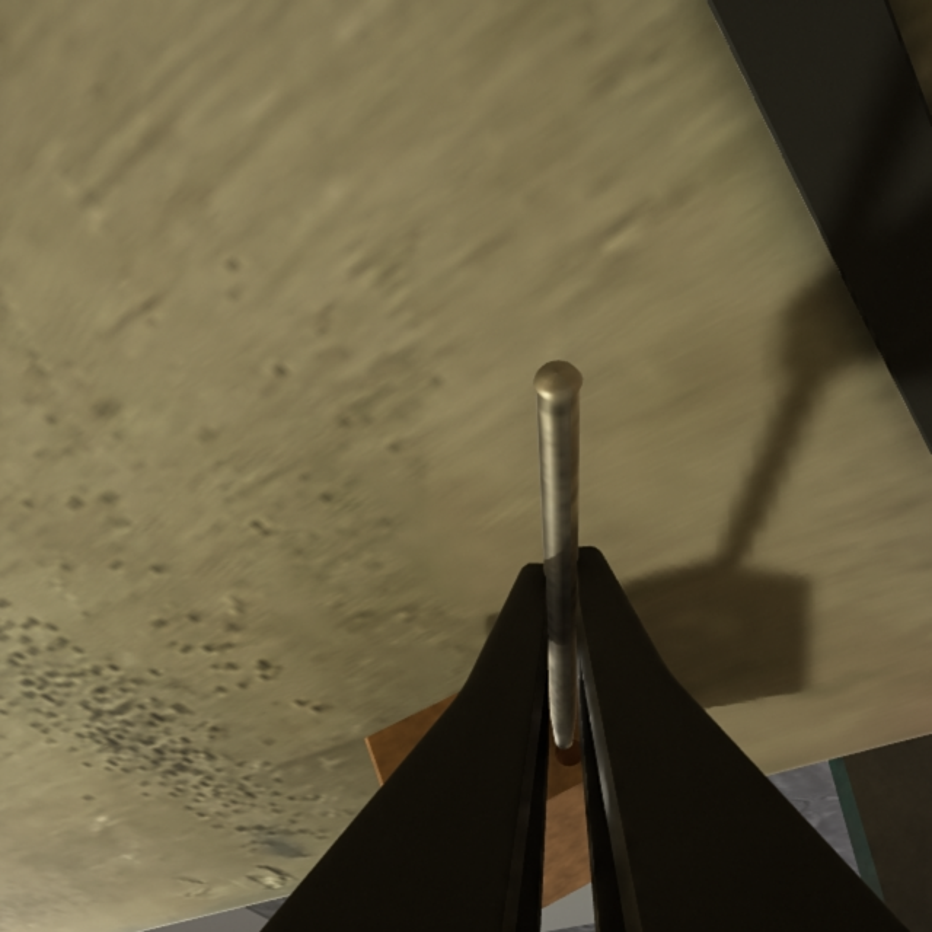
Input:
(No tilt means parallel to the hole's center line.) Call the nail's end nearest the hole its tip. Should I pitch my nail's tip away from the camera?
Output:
No.
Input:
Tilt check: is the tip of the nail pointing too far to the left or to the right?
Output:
left
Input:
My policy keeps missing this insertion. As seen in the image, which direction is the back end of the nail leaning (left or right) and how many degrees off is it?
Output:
Right, 6 degrees
